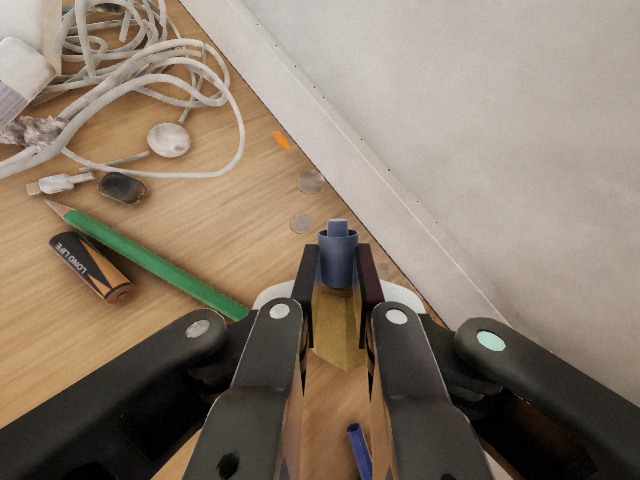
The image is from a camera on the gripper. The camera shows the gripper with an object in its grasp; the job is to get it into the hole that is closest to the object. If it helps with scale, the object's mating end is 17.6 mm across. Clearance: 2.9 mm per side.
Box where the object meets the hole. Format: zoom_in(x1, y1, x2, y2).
zoom_in(230, 200, 440, 410)
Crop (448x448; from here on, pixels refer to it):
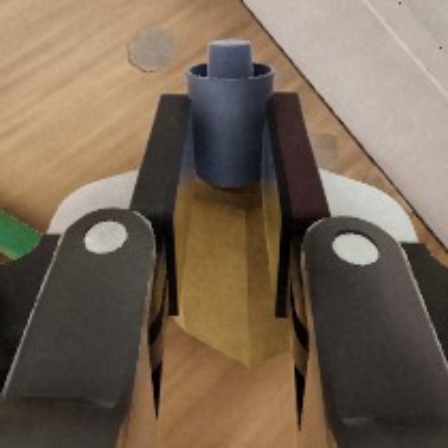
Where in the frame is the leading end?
[230, 172]
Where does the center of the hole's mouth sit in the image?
[247, 171]
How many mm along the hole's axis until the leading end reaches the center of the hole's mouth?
7.2 mm
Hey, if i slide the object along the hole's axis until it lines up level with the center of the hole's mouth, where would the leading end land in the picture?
[231, 202]
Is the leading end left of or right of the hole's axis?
Left
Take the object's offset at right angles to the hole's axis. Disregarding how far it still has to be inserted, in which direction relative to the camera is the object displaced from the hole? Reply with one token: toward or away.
toward
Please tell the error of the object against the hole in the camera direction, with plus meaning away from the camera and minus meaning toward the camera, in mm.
-15.3 mm
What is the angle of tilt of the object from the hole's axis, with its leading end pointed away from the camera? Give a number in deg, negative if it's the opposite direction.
-2
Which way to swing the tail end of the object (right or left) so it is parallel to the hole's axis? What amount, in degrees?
Left, 2°
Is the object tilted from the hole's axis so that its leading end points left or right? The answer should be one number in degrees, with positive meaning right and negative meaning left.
-2
